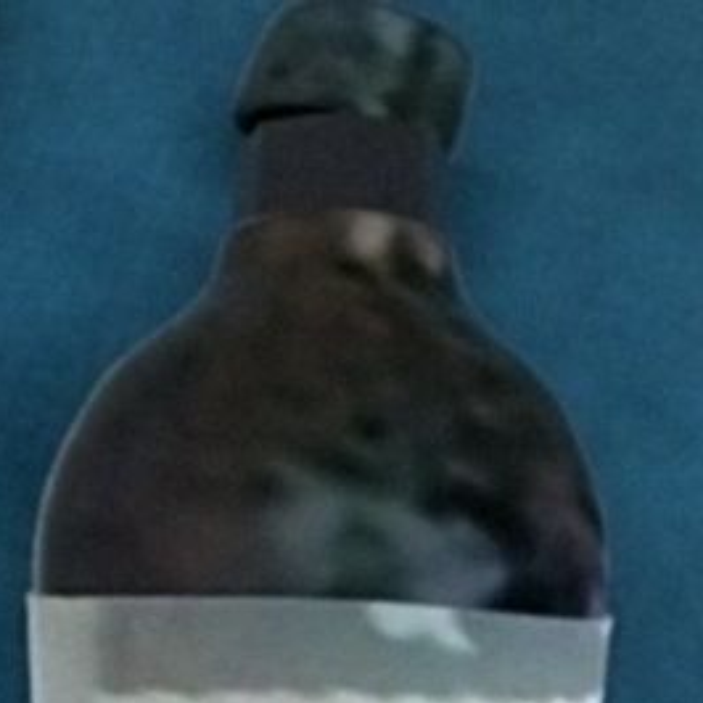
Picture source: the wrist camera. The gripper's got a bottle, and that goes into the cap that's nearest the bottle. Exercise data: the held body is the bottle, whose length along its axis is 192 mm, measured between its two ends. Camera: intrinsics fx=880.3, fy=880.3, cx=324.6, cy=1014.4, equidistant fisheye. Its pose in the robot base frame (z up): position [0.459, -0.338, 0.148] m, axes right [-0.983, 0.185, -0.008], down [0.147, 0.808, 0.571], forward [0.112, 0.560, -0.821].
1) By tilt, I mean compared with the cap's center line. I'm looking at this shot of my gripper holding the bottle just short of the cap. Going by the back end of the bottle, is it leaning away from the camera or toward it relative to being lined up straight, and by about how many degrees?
Toward the camera, 4°
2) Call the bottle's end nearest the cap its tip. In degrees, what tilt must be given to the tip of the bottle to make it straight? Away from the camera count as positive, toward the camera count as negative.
-4°
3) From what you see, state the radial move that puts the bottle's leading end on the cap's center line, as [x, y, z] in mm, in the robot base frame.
[2.0, -1.0, -13.6]
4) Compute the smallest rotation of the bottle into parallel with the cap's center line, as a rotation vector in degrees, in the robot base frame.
[-2, 1, -14]
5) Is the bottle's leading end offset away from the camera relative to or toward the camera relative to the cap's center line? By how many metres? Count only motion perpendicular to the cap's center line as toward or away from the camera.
Toward, 0.0137 m
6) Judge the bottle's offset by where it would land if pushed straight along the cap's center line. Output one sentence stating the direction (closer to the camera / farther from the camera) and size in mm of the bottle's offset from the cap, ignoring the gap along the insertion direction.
The bottle is 13.7 mm closer to the camera.
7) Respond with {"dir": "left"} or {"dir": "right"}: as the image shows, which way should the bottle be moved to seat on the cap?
{"dir": "left"}
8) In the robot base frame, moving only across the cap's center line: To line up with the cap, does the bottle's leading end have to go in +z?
No
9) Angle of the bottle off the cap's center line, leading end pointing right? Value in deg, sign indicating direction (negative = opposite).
-13
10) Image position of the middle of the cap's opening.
(337, 144)
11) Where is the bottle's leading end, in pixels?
(343, 150)
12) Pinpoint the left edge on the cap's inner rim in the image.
(240, 121)
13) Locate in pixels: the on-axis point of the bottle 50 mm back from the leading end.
(324, 553)
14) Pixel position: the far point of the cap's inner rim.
(328, 170)
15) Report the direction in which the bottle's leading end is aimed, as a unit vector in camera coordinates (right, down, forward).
[0.04, -0.84, -0.53]
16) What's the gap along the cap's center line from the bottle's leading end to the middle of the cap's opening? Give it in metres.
0.0059 m
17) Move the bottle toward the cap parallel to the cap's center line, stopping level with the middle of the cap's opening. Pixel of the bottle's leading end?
(358, 110)
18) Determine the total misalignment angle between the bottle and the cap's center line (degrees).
14 degrees
